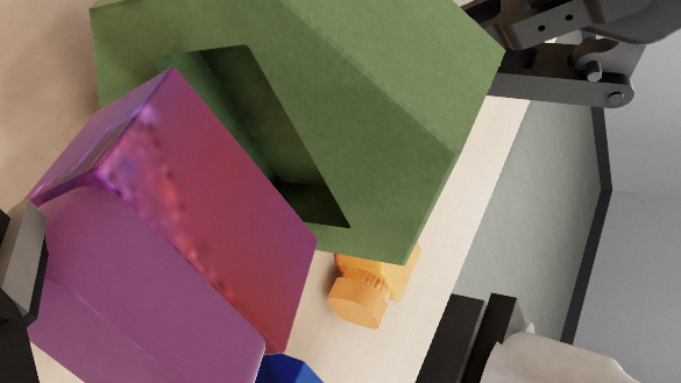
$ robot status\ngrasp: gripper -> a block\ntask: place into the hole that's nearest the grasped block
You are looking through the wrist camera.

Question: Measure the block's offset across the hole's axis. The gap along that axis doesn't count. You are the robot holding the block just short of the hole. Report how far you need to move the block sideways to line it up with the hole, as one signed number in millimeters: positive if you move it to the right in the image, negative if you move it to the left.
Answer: +5.6 mm
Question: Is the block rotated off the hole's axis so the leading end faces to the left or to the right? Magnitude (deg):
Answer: 6° left
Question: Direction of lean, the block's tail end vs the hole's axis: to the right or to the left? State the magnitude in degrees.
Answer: 6° right
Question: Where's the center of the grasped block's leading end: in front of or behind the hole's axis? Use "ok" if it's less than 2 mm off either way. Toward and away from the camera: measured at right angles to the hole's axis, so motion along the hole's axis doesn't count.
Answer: Behind
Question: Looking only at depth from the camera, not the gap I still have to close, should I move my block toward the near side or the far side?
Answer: Toward the near side.
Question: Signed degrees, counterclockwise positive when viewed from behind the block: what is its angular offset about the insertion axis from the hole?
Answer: +12
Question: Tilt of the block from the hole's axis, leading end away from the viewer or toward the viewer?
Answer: Away
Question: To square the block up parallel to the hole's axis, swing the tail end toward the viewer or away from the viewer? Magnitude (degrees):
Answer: 15° away
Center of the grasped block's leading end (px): (210, 176)
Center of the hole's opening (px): (255, 147)
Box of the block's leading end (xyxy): [94, 63, 320, 259]
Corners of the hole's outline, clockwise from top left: (148, 56), (247, 44), (351, 228), (260, 215)
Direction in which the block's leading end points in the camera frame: [0.31, -0.68, 0.67]
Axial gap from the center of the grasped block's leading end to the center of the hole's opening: 12.8 mm
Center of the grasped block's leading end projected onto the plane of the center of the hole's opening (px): (233, 142)
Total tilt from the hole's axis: 17°
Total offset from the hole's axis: 7.3 mm
